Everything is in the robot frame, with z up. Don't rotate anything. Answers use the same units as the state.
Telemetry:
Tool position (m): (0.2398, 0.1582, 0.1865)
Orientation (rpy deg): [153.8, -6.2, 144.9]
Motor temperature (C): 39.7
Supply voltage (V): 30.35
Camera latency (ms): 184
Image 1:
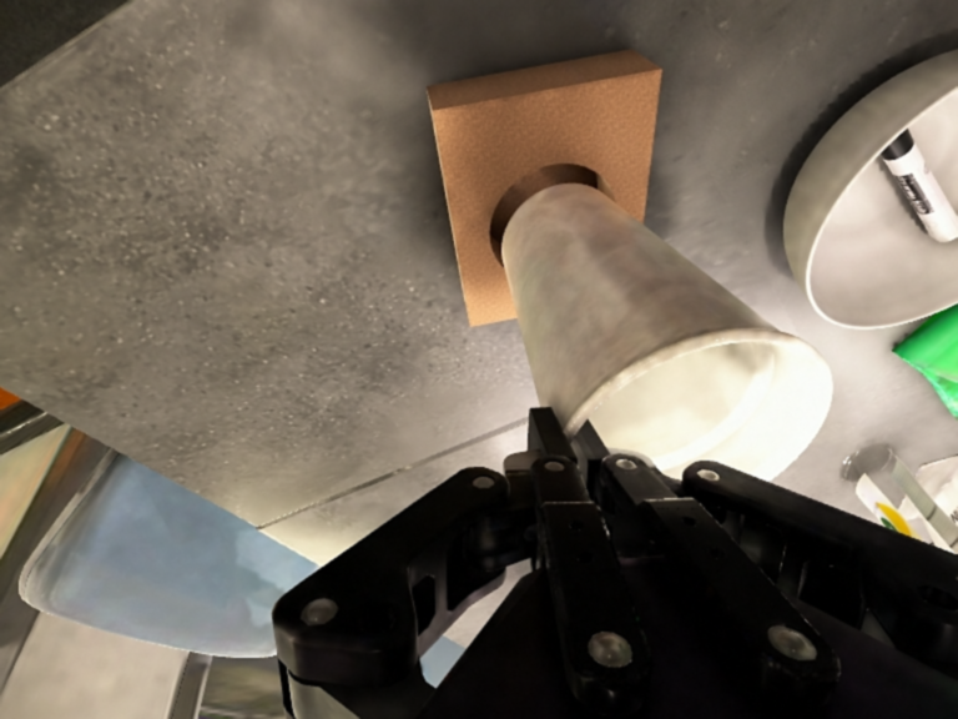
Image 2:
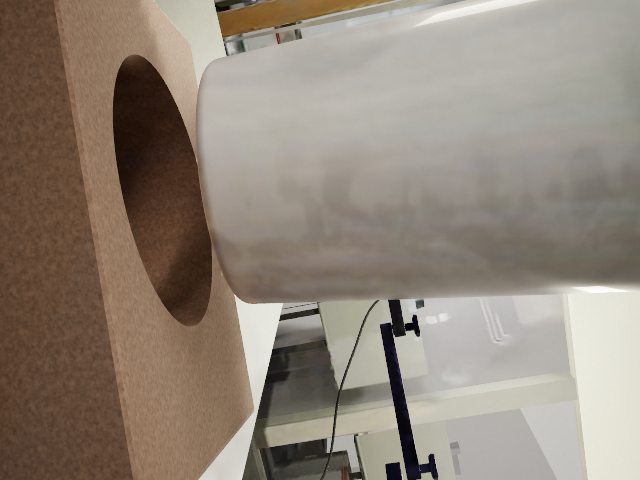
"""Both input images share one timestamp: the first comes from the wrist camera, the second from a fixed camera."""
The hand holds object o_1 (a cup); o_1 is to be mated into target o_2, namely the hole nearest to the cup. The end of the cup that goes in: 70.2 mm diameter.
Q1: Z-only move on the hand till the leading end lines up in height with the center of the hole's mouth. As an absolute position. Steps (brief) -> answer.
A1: Now at (0.2398, 0.1582, 0.1865)
Move by (0.0000, 0.0000, -0.0163)
x: 0.2398 + 0.0000 = 0.2398
y: 0.1582 + 0.0000 = 0.1582
z: 0.1865 - 0.0163 = 0.1702
=> (0.2398, 0.1582, 0.1702)

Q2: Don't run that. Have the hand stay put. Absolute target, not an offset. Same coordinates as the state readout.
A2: (0.2398, 0.1582, 0.1865)
